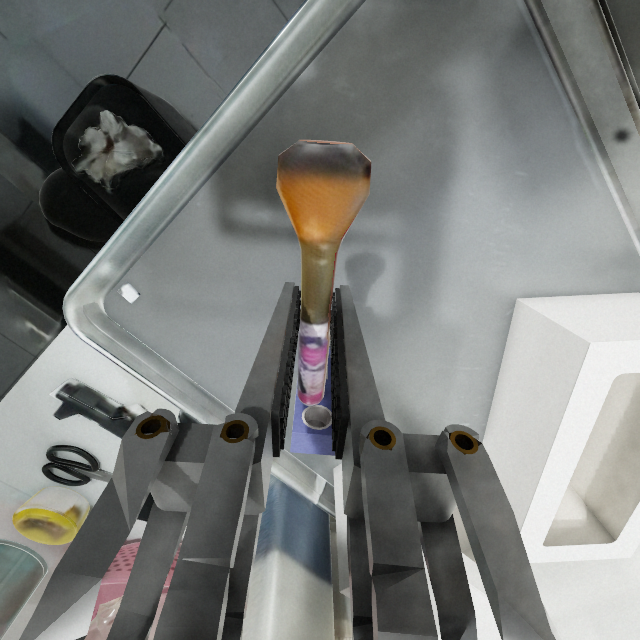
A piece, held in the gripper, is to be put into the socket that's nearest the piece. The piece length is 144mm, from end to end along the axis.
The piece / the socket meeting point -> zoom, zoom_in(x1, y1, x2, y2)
zoom_in(250, 320, 390, 460)
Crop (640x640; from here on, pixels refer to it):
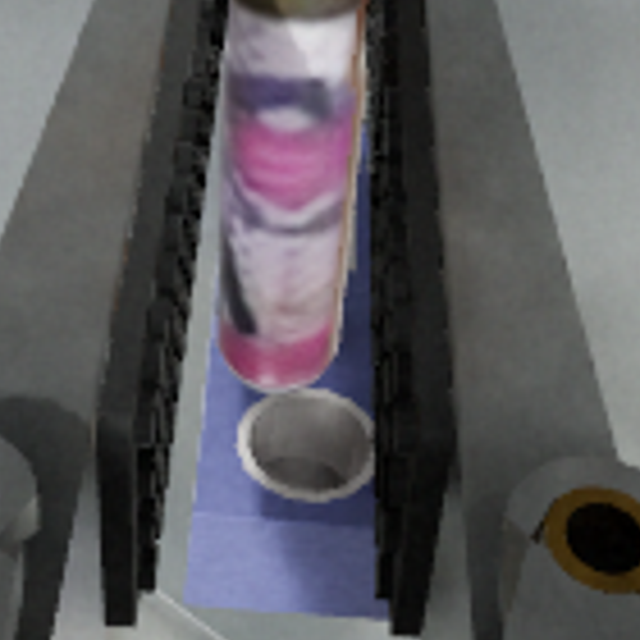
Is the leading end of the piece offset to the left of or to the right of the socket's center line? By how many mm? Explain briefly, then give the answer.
Leading end at [276, 358], socket at [309, 442]
Gap along the axis ≈ 25.7 mm
Pushed straight in, it lands at [260, 454]
Its miss has a component of 45.9 px to the left
Scale that way ≈ 6.62 px/mm
Offset = 45.9 / 6.62 = 6.9 mm
Answer: 6.9 mm left
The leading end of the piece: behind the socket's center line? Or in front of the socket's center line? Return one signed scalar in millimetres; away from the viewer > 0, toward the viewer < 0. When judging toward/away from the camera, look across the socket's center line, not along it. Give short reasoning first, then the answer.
Leading end at [276, 358], socket at [309, 442]
Gap along the axis ≈ 25.7 mm
Pushed straight in, it lands at [260, 454]
Its miss has a component of 20.5 px toward the viewer
Scale that way ≈ 6.0 px/mm
Offset = 20.5 / 6.0 = 3.4 mm
Answer: -3.4
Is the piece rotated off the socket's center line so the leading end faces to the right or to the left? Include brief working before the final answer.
Leading end at [276, 358]
50 mm back along its center line: [291, 115]
If it were straight, that would be at [317, 112]
The difference has a component of 24.5 px to the left
At about 8.77 px/mm, that's 24.5 / 8.77 = 2.8 mm
Its back end leans asin(2.8 / 50) = 3° that way, so its leading end points to the right
Answer: right
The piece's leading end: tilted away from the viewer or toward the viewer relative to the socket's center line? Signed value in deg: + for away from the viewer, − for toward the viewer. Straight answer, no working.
1
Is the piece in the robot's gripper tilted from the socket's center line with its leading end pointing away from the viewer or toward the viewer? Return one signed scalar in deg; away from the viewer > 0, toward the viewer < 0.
1
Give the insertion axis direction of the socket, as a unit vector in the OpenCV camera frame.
[-0.11, 0.73, 0.67]
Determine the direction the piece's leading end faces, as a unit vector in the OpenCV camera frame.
[-0.06, 0.73, 0.68]
